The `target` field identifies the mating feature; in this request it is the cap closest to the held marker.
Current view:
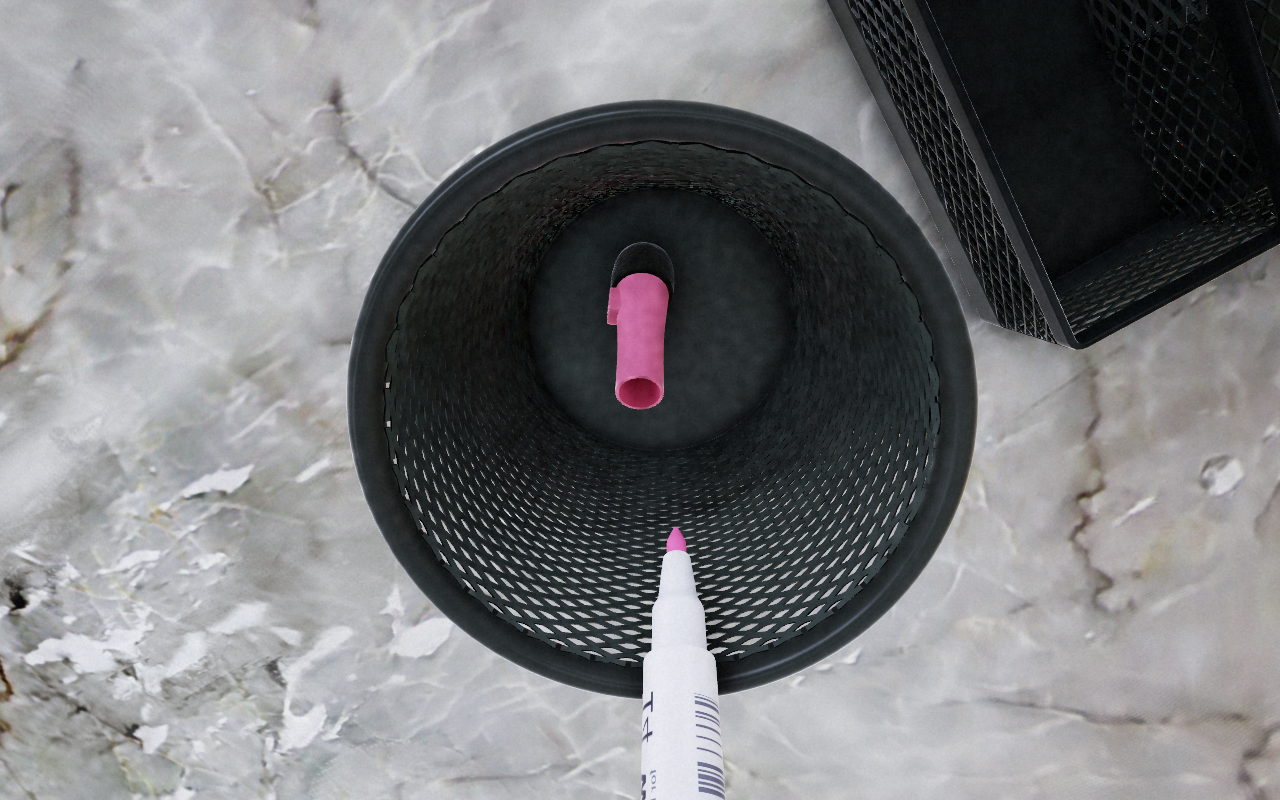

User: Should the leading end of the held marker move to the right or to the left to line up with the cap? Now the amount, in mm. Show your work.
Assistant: Leading end at (675, 528), cap at (639, 393)
Gap along the axis ≈ 34.2 mm
Pushed straight in, it lands at (671, 392)
Its miss has a component of 32.1 px to the right
Scale that way ≈ 4.54 px/mm
Offset = 32.1 / 4.54 = 7.1 mm
Answer: 7.1 mm left
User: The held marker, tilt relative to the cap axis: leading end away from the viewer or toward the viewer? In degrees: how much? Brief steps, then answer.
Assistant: If it were straight, the held marker would be seen about 58° from end-on
It's seen about 54° from end-on
Its rear end leans 58 - 54 = 4° toward the viewer, so its leading end points away from the viewer
Answer: 4 degrees away
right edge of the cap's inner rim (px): (660, 393)
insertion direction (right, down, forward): [0.01, -0.72, 0.69]
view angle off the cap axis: 46 degrees
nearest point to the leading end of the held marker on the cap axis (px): (636, 528)
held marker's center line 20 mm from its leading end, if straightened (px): (679, 639)
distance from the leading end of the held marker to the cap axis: 7.1 mm
